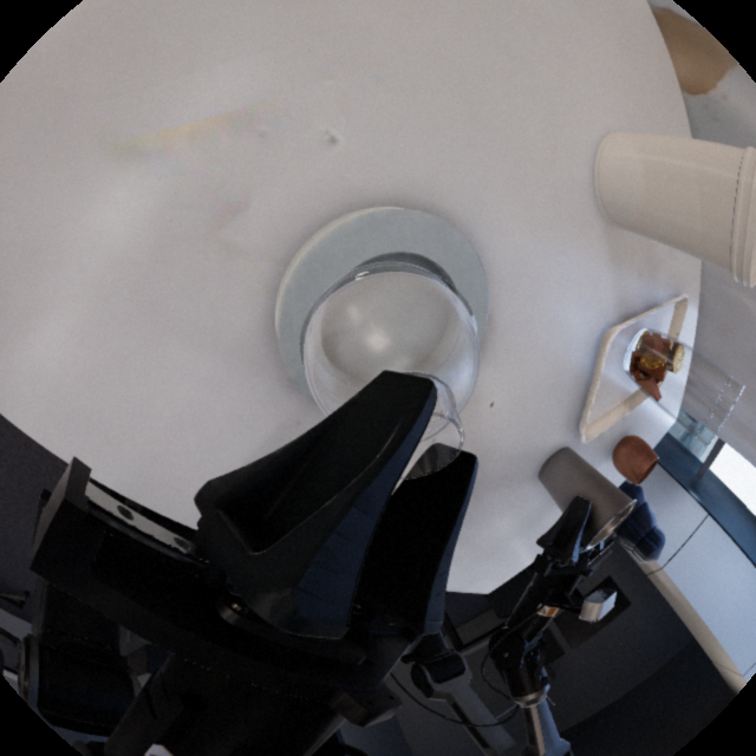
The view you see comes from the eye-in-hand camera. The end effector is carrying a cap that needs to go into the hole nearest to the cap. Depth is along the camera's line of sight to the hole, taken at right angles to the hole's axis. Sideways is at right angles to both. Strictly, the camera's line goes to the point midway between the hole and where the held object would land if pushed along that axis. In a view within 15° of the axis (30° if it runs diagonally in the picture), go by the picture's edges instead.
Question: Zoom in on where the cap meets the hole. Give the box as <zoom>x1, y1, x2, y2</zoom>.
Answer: <zoom>260, 190, 600, 530</zoom>
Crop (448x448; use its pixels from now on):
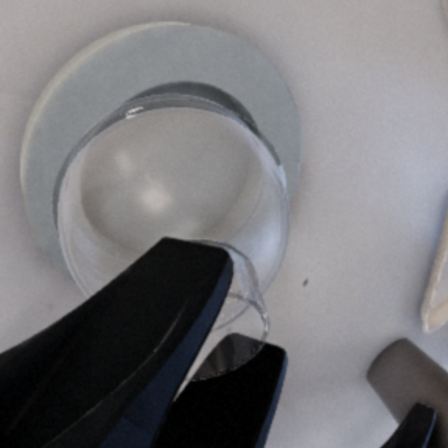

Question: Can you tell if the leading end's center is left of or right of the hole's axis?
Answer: Left

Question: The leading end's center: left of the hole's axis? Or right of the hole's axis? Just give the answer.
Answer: Left

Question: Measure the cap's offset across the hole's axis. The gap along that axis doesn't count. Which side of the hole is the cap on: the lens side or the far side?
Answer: the lens side

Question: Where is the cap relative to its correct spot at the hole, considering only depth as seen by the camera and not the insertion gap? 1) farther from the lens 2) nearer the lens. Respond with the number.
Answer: 2

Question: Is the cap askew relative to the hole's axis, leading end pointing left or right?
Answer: Right

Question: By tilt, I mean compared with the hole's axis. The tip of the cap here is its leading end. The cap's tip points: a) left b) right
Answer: b

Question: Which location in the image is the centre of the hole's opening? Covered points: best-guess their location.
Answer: (178, 179)

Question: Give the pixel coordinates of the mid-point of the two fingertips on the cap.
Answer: (234, 308)

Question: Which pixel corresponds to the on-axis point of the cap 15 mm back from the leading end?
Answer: (171, 211)

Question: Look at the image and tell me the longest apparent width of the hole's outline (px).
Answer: 196

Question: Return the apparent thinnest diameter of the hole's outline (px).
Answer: 167

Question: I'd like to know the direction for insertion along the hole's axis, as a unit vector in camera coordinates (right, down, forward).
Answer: [-0.33, -0.51, 0.79]

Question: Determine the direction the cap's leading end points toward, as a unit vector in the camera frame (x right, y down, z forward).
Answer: [-0.09, -0.65, 0.76]

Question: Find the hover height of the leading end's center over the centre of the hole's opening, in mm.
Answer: 12.7

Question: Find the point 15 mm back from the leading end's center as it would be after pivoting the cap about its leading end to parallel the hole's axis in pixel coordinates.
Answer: (181, 205)

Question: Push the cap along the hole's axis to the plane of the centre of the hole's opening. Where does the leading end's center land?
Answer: (156, 177)

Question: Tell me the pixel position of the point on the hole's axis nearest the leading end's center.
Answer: (190, 191)
